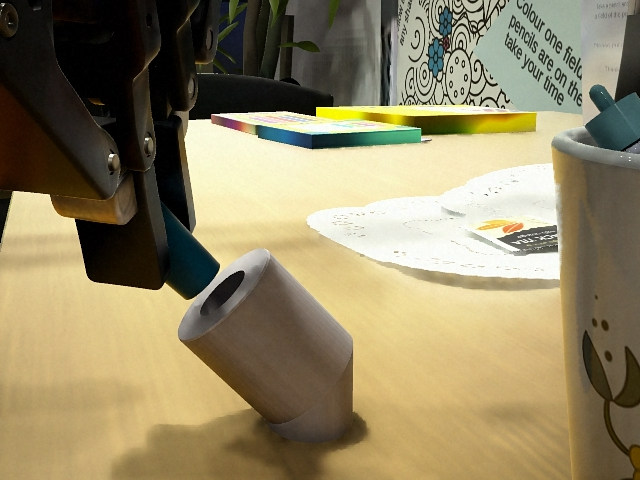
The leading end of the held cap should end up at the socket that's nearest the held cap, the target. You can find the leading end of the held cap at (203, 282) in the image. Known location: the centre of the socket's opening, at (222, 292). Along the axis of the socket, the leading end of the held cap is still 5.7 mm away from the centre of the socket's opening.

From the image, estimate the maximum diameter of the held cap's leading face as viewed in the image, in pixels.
50 px

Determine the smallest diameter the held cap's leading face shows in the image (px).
12 px

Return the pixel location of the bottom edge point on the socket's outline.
(200, 315)

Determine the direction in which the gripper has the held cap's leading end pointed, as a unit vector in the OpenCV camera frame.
[0.67, 0.68, 0.30]

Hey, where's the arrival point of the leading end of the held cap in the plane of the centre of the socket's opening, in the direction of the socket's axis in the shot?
(217, 295)

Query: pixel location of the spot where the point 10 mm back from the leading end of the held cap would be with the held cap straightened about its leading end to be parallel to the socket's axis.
(178, 257)

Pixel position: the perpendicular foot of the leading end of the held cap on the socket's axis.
(208, 279)

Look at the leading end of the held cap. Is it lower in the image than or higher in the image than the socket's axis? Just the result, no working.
Lower

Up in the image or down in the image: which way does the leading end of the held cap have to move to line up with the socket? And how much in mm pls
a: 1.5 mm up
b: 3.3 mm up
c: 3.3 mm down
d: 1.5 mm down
a

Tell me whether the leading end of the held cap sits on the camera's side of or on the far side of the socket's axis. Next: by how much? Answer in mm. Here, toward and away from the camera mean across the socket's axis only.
Far side, 1.3 mm

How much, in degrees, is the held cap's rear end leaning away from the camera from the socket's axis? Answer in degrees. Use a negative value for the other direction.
1
